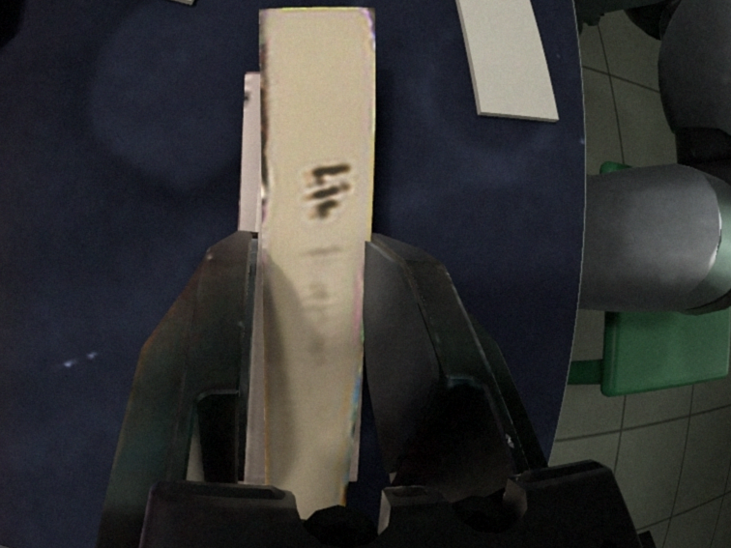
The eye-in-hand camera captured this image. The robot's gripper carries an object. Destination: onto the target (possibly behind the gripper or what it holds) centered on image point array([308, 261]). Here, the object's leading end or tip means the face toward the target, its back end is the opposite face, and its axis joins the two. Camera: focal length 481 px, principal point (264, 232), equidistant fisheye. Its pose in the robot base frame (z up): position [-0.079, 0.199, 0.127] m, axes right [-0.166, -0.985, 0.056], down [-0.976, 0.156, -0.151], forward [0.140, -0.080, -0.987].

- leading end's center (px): (312, 260)
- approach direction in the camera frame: [-0.06, 0.15, 0.99]
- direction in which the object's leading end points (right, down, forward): [-0.01, 0.11, 0.99]
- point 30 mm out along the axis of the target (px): (331, 246)

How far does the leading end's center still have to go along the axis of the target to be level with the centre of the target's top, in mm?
Hard to tell from nearly end-on: roughly 7 to 20 mm. A side view would help.
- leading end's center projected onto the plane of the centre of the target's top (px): (302, 266)

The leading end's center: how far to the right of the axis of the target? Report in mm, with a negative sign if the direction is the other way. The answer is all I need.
-1.5

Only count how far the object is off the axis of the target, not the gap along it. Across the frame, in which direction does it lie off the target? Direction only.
left

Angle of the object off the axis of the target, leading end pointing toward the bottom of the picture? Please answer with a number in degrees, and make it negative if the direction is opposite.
-2

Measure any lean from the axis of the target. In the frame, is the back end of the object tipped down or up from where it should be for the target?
down

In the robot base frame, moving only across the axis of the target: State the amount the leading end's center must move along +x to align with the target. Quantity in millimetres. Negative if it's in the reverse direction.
0.9

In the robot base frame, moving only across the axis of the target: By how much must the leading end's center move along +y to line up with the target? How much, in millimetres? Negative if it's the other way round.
-1.7

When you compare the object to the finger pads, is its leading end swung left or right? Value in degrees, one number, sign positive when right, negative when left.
-1

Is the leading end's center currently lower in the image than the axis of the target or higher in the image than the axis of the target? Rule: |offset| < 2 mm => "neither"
neither

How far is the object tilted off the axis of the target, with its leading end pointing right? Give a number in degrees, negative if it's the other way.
3

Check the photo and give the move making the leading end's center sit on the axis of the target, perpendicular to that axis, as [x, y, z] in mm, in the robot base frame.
[0.9, -1.7, 0.0]

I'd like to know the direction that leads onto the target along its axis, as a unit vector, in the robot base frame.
[0.00, 0.00, -1.00]
